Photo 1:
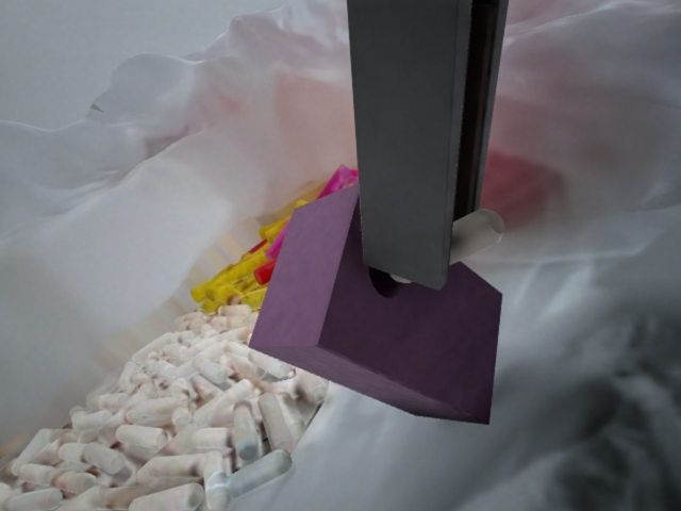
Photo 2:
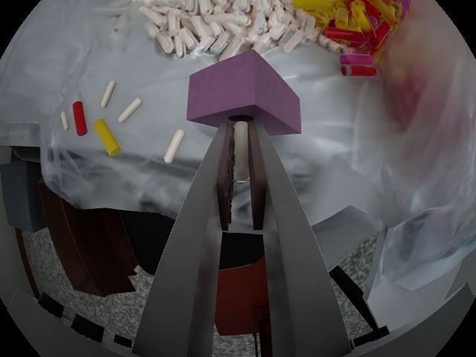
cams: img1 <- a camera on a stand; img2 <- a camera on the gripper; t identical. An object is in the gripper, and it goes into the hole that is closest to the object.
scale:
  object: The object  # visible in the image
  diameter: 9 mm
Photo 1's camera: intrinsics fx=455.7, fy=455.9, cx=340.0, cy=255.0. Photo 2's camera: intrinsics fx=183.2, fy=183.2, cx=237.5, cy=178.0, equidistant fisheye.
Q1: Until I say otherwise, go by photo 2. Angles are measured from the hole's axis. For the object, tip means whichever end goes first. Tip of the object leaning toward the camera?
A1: No
